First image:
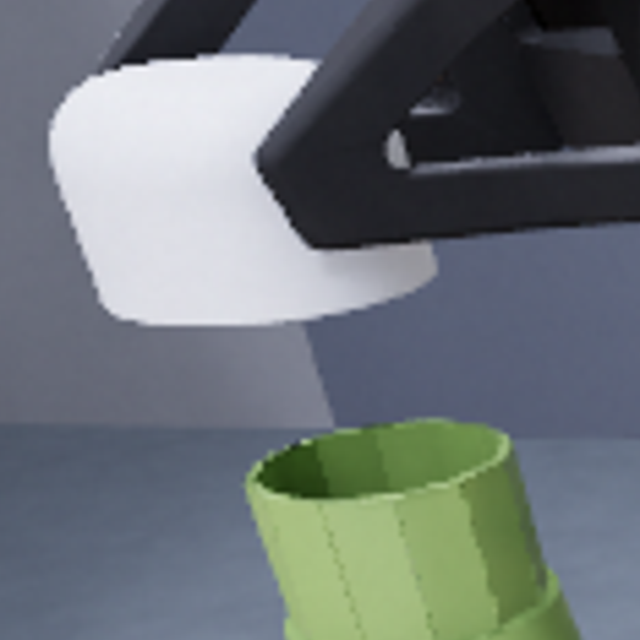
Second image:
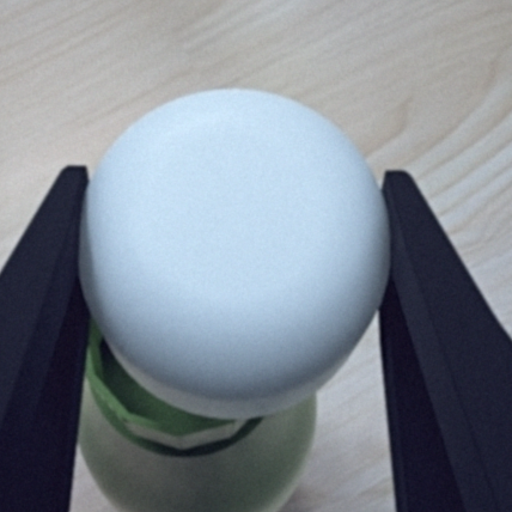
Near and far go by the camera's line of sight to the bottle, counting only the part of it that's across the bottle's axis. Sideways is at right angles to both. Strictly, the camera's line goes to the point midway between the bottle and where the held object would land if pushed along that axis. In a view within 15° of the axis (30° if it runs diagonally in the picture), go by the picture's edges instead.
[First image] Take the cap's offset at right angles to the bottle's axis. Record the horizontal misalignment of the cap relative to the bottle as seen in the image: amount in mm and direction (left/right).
6.6 mm left

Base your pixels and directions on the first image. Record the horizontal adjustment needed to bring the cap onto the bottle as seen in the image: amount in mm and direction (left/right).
6.6 mm right

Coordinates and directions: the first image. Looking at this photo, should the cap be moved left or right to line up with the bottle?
It should be moved right.

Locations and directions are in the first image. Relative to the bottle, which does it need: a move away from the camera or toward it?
toward

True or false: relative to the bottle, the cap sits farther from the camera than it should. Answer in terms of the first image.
True

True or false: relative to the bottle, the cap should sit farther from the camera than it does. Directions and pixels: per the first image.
False
